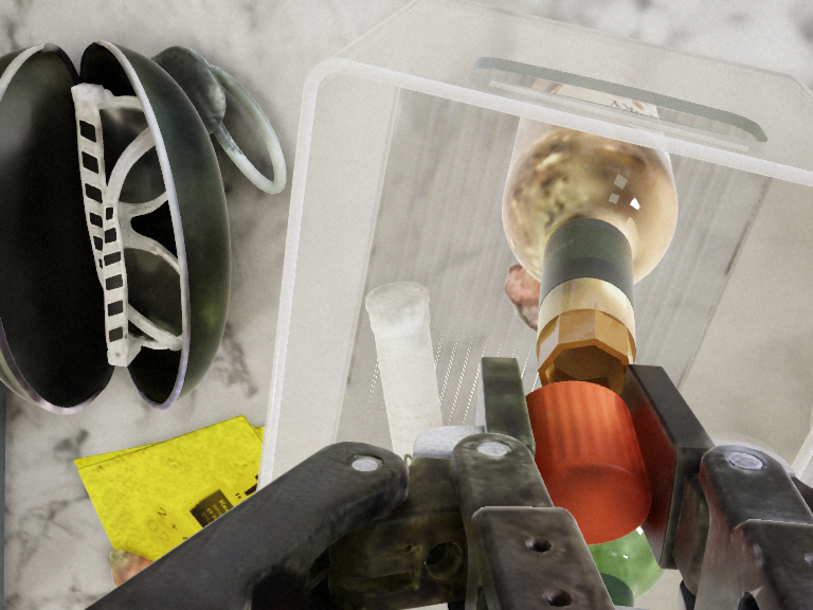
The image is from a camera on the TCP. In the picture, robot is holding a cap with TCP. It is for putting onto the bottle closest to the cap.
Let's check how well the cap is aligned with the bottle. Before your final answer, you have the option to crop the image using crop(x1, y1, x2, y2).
crop(440, 280, 740, 580)
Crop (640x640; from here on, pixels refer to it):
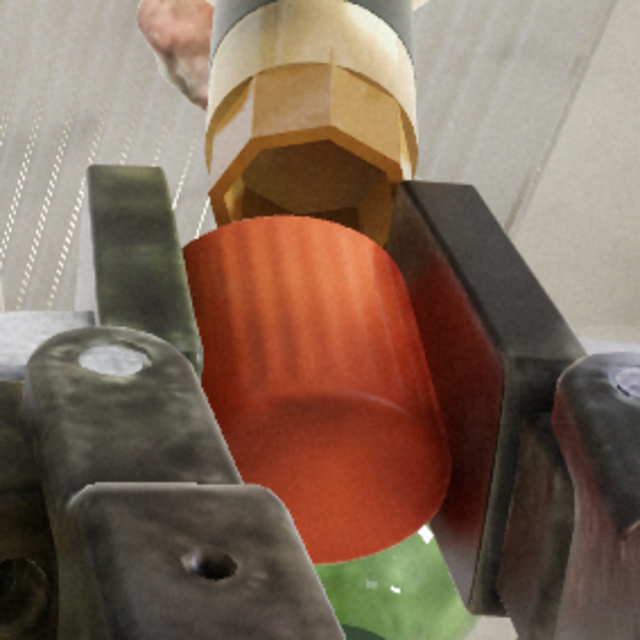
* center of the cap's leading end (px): (276, 306)
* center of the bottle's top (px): (310, 212)
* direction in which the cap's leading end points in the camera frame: [0.02, -0.62, 0.78]
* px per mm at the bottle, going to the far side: 9.1
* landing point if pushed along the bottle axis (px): (279, 247)
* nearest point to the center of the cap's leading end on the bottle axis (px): (309, 270)

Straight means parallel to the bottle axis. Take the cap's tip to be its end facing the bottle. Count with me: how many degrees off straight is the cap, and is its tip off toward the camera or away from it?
11 degrees, toward the camera.

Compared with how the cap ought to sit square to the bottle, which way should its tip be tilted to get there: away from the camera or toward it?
Away from the camera

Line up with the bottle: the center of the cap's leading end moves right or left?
right

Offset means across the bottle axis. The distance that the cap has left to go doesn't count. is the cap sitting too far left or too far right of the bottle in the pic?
too far left

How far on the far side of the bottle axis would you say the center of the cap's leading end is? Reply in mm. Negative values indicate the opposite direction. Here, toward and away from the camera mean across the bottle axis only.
4

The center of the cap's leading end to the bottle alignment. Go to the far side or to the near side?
near side

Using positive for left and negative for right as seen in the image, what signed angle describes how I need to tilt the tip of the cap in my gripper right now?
-9°

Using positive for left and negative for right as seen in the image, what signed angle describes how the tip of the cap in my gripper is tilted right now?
9°
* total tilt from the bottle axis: 14 deg
